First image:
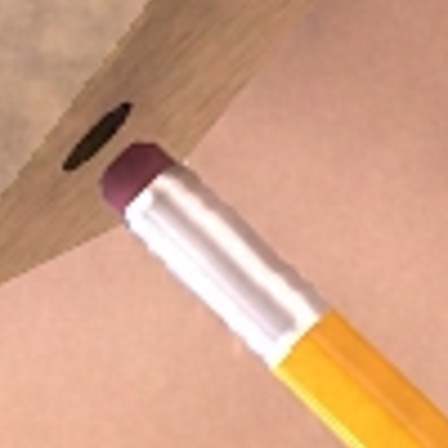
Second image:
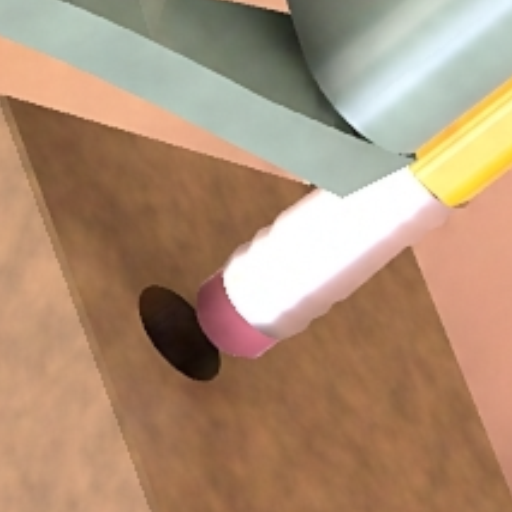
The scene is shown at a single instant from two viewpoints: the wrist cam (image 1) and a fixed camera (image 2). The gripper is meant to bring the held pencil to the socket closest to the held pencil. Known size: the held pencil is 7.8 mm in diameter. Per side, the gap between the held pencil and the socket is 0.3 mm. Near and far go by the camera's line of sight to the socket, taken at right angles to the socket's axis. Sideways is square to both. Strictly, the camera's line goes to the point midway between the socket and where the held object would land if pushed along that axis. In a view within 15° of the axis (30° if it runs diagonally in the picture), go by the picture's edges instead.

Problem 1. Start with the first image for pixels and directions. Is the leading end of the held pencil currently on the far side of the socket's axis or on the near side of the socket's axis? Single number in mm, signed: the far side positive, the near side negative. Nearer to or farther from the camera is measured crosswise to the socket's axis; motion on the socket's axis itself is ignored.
2
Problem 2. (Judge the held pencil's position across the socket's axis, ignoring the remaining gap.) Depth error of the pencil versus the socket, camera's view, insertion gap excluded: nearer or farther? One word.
farther
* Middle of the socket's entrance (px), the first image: (97, 137)
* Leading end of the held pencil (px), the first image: (120, 161)
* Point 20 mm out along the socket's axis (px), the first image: (262, 300)
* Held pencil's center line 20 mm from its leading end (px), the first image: (285, 322)
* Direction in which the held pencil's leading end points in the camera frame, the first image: [-0.69, -0.69, 0.21]
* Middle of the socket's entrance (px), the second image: (179, 333)
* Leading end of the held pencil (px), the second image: (219, 327)
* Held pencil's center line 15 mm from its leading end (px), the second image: (364, 216)
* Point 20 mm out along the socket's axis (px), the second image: (372, 185)
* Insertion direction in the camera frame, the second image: [-0.69, 0.53, 0.49]
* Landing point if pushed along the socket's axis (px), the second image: (195, 346)
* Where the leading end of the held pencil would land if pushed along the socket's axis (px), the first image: (99, 141)
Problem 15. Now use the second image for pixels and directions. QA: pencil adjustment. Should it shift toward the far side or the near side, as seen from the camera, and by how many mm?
Near side, 1 mm
